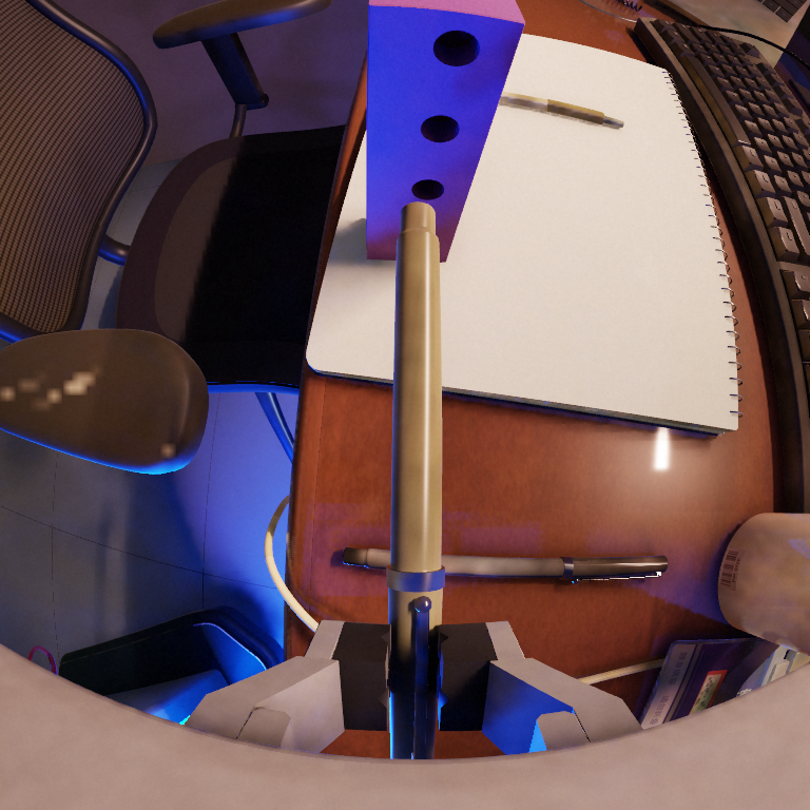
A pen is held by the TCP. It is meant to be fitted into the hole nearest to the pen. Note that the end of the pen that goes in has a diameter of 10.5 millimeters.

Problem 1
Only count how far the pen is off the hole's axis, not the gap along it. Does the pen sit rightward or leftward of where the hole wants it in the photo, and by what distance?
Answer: Leftward, 7 mm
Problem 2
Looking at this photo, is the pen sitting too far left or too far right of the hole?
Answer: It's sitting too far left.
